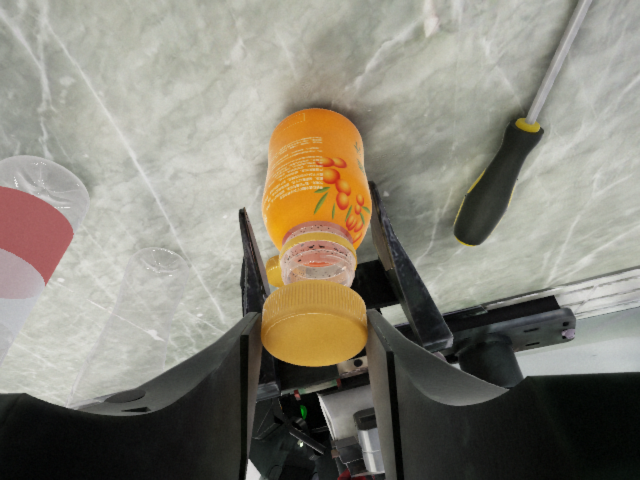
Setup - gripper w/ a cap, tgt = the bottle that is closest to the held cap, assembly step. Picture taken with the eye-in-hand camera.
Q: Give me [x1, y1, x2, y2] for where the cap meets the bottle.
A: [170, 80, 420, 330]
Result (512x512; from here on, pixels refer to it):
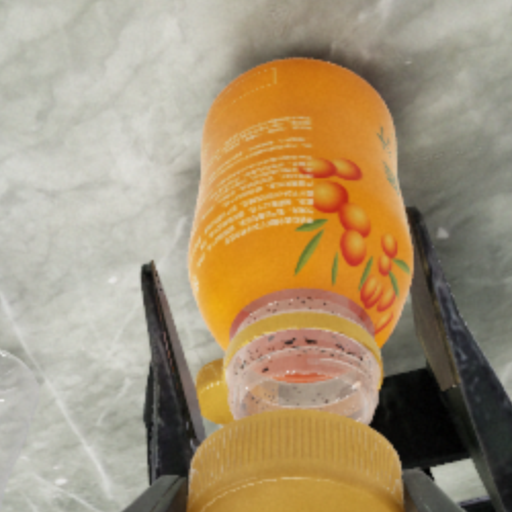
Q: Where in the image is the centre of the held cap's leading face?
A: [295, 476]
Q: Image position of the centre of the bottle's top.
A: [303, 413]
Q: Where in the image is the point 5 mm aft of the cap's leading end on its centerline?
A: [295, 498]
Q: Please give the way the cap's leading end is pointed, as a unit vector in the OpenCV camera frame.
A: [-0.01, -0.69, 0.72]
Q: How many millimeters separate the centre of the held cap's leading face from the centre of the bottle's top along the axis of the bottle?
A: 31 mm
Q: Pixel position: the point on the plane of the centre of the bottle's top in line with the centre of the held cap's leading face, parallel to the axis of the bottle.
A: [294, 353]
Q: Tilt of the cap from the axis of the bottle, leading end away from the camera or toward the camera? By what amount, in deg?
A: Away, 5°
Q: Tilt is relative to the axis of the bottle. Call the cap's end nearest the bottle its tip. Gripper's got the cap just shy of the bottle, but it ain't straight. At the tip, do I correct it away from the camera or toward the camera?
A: Toward
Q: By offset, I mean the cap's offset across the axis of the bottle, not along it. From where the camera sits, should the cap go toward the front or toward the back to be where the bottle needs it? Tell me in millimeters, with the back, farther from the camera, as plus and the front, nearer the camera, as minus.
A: +23 mm
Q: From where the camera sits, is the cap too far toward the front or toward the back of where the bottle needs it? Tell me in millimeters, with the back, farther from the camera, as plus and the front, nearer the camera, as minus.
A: -23 mm
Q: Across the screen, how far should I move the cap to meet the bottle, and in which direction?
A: 2 mm to the right
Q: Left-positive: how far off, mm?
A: 2 mm
